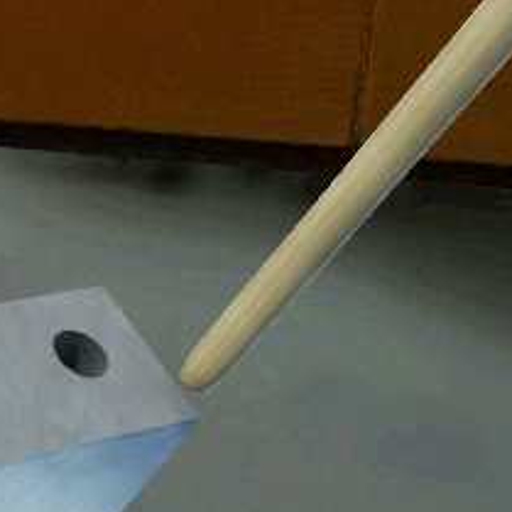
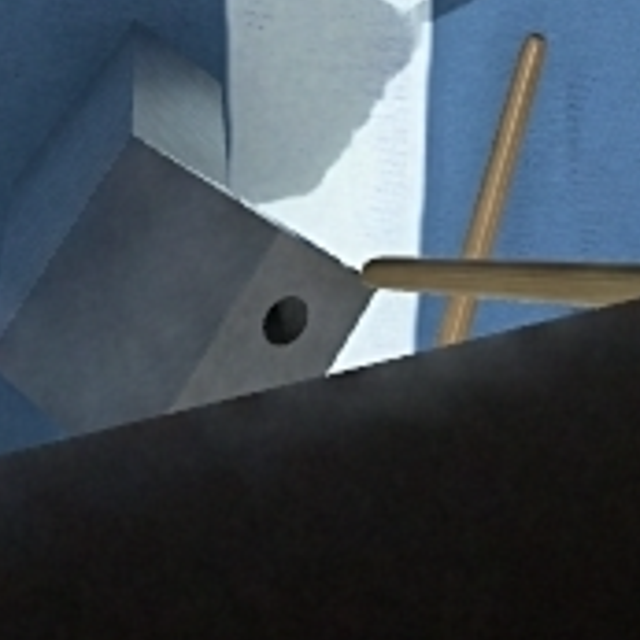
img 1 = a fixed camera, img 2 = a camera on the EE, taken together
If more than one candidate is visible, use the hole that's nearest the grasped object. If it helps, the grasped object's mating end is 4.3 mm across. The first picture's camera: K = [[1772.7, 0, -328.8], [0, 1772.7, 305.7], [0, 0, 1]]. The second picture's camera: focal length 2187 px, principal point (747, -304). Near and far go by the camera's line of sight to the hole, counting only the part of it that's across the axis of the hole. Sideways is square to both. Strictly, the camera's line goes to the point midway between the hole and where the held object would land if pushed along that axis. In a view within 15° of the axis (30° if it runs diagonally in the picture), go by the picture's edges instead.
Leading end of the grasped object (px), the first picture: (189, 387)
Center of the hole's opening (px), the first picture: (81, 353)
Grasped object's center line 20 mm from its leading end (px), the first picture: (326, 226)
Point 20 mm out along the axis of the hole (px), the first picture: (191, 208)
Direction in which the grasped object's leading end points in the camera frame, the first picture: [-0.49, 0.74, 0.46]
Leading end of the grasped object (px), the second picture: (368, 272)
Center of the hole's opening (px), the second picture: (285, 321)
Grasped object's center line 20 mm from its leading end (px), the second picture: (472, 277)
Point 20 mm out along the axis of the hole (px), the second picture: (379, 385)
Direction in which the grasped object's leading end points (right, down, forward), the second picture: [-0.70, 0.15, 0.70]
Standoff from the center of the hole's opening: 0.5 mm
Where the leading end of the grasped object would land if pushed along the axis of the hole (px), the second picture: (365, 270)
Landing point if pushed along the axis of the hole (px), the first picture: (186, 390)

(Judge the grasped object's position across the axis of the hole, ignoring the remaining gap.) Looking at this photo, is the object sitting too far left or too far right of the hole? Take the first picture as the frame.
It's sitting too far right.

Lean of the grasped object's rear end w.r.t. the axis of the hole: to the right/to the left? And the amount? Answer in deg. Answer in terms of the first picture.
Right, 1°

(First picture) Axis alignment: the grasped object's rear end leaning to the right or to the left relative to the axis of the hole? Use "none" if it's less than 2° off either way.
none

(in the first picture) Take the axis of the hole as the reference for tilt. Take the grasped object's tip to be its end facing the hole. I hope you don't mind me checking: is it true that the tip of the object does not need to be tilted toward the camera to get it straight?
Yes

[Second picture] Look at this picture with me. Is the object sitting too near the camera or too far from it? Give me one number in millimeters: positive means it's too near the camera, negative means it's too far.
-5.8 mm

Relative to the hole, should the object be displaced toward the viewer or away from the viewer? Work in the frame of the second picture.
Toward the viewer
